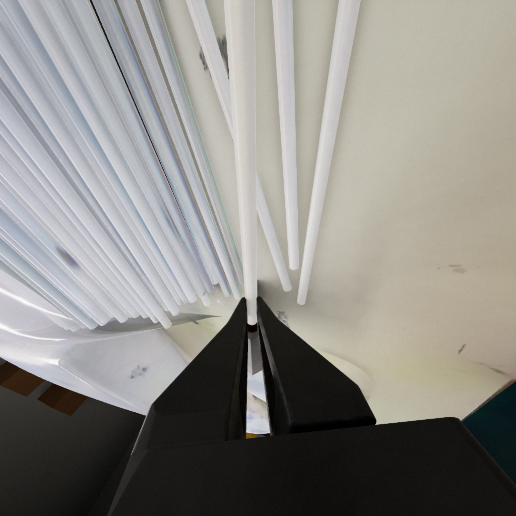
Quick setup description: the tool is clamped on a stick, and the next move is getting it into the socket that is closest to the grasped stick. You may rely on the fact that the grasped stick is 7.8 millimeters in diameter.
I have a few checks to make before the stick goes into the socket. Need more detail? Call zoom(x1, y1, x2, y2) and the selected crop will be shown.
zoom(200, 270, 300, 370)
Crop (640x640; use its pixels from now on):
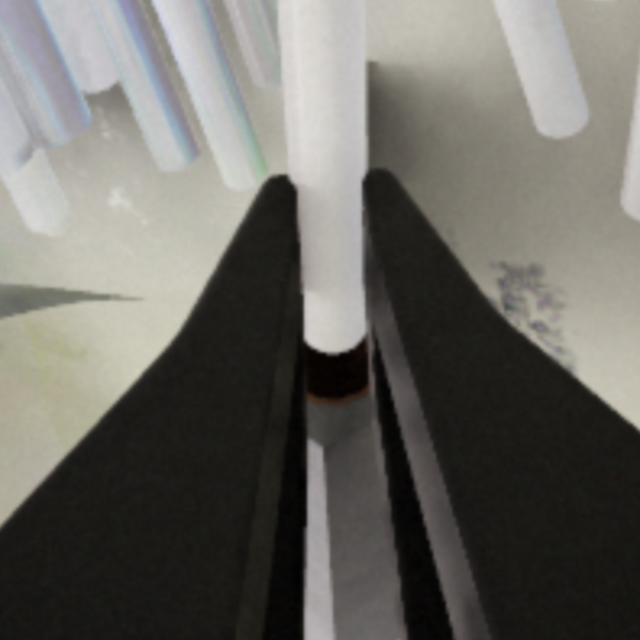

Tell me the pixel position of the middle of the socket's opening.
(333, 352)

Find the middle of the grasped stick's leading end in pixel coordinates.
(333, 324)

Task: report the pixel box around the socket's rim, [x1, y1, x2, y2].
[283, 310, 383, 398]

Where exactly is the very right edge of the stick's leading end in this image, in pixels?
(368, 322)

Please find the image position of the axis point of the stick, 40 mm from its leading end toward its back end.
(323, 74)

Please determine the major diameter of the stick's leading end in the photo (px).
67 px

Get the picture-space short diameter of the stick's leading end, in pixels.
59 px

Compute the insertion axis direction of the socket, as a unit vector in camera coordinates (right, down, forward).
[0.01, 0.81, 0.59]

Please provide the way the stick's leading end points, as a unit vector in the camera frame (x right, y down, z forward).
[0.00, 0.80, 0.60]

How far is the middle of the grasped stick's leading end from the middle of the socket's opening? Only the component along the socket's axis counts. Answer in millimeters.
3.1 mm

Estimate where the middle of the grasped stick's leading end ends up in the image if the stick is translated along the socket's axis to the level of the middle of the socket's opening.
(334, 340)

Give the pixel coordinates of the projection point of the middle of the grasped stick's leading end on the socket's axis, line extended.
(332, 337)

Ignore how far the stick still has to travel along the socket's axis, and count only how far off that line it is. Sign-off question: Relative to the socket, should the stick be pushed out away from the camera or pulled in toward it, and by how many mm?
In toward the camera, 1.6 mm

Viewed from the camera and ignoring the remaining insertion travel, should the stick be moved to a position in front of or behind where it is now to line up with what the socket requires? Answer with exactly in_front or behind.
in_front
